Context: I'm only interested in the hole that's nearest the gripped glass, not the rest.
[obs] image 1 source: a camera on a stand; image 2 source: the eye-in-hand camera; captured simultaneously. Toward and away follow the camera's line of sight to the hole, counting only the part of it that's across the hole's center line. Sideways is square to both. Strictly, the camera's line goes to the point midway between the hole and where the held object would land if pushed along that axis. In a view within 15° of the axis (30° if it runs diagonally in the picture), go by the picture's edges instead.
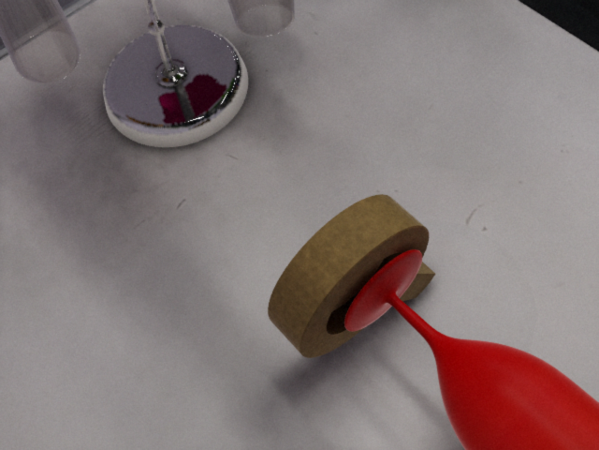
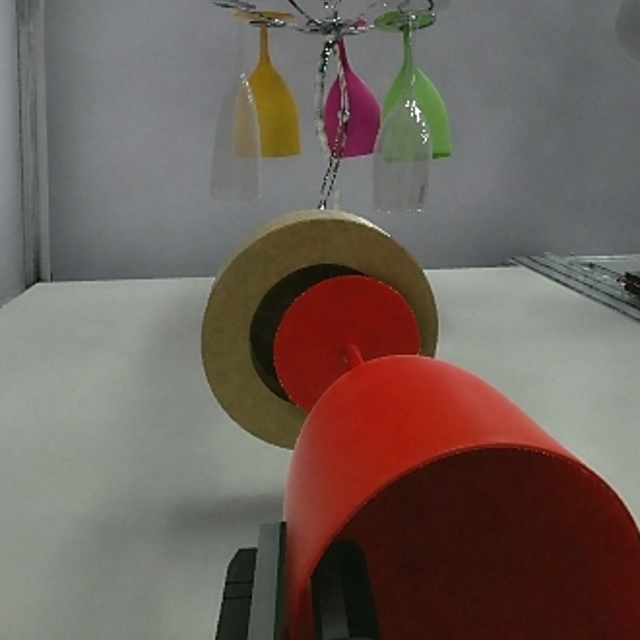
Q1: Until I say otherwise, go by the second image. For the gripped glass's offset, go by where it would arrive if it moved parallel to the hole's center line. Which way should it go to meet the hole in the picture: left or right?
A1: Left

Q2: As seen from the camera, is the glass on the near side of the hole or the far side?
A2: far
